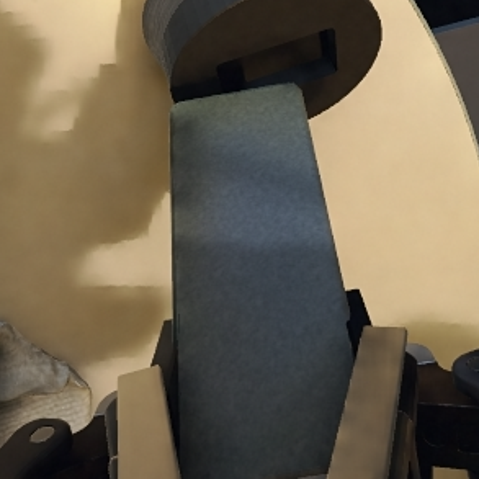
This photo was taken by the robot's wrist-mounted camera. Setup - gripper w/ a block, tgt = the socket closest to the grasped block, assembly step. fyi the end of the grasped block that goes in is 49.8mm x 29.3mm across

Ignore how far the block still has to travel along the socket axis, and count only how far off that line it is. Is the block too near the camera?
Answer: Yes
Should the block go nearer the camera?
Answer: No
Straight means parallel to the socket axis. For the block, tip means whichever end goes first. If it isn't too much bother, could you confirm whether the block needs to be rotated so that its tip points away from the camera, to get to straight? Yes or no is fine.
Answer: No
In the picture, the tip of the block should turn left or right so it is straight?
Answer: left
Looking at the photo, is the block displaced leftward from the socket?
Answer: Yes
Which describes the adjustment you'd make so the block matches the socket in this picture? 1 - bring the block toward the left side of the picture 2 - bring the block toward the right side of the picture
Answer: 2
